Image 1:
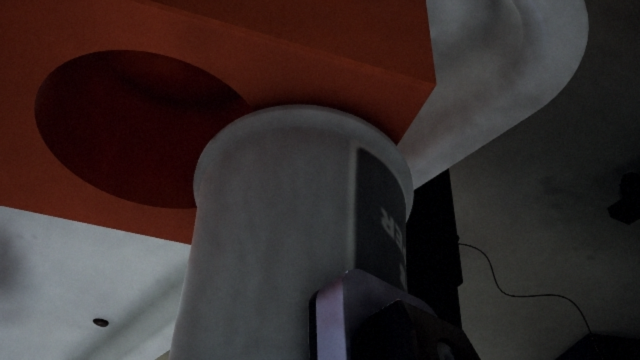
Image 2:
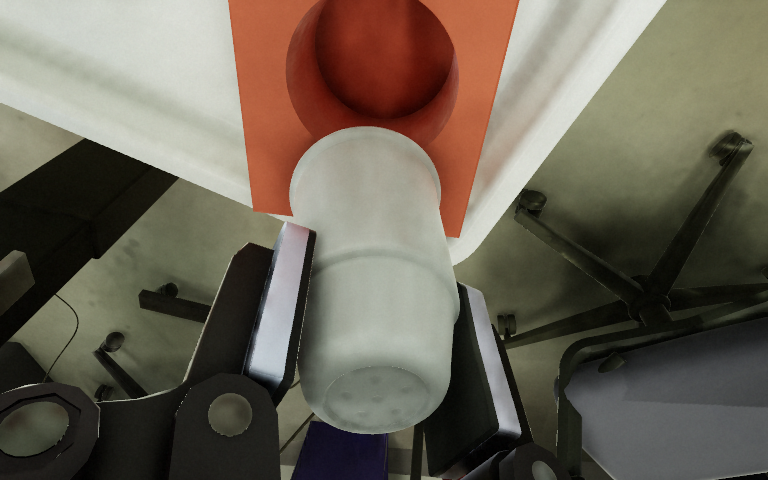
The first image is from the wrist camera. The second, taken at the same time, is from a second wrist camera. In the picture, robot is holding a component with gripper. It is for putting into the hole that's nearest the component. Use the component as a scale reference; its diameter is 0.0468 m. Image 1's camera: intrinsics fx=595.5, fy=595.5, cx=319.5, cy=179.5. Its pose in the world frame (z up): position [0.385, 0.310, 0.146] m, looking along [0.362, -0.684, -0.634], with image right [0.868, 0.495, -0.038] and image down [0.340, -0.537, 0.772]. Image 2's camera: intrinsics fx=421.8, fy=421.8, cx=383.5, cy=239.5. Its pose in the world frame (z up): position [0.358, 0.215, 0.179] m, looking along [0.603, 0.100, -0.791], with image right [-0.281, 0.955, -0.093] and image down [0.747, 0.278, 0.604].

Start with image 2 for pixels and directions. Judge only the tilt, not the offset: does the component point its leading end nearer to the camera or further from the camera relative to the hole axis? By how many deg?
Further, 4.3 degrees
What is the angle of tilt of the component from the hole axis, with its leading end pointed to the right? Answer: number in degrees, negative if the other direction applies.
-8.0
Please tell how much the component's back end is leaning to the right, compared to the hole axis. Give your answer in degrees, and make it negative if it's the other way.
8.0
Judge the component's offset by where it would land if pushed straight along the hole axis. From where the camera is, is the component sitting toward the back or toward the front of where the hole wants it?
back
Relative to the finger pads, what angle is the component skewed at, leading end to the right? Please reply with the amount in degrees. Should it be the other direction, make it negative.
0.0
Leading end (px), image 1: (303, 192)
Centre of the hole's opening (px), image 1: (153, 141)
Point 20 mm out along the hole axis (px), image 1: (131, 217)
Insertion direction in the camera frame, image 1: [0.04, -0.77, 0.63]
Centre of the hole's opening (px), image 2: (371, 85)
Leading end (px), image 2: (365, 197)
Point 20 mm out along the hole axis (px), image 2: (361, 111)
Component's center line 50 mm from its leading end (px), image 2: (372, 310)
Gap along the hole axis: 5 mm
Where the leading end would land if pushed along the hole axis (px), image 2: (367, 188)
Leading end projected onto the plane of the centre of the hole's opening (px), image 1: (305, 173)
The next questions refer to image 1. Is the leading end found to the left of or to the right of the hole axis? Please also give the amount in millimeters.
Right, 33 mm
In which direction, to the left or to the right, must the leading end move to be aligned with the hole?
Left
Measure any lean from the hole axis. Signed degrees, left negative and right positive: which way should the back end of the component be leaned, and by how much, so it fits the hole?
+1.8°
